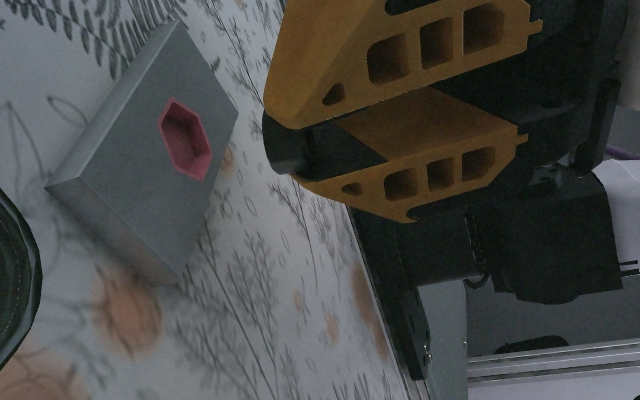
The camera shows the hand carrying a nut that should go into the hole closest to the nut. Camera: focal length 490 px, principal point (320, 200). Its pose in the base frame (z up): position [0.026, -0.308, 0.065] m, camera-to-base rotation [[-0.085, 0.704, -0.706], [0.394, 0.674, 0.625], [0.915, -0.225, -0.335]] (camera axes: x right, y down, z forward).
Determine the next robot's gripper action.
Tilt the nut's tail end 9 degrees up in the image and 9 degrees towards the camera, pivoting on its leading end. Move the nut 7.2 mm up in the image and 13.6 mm away from the camera. Then slide it straight in.
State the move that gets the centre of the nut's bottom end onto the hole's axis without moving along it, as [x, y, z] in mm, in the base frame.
[-15.4, 0.8, 0.0]
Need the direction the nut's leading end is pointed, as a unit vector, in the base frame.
[0.05, -0.21, -0.98]
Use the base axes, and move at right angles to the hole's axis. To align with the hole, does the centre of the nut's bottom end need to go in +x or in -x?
-x
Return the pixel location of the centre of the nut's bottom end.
(271, 139)
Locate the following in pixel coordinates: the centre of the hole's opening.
(187, 140)
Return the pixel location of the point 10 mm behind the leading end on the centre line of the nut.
(307, 134)
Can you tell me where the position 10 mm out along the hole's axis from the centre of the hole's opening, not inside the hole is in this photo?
(213, 131)
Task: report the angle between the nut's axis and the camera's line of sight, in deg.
76 degrees
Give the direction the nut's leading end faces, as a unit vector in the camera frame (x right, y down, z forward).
[-0.98, 0.12, 0.16]
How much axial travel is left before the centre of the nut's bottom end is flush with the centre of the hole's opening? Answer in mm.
33.4 mm
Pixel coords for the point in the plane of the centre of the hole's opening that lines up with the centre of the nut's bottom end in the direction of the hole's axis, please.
(171, 170)
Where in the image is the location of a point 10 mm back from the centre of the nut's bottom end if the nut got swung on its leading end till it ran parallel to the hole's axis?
(304, 129)
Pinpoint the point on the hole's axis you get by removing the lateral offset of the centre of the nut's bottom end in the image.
(280, 109)
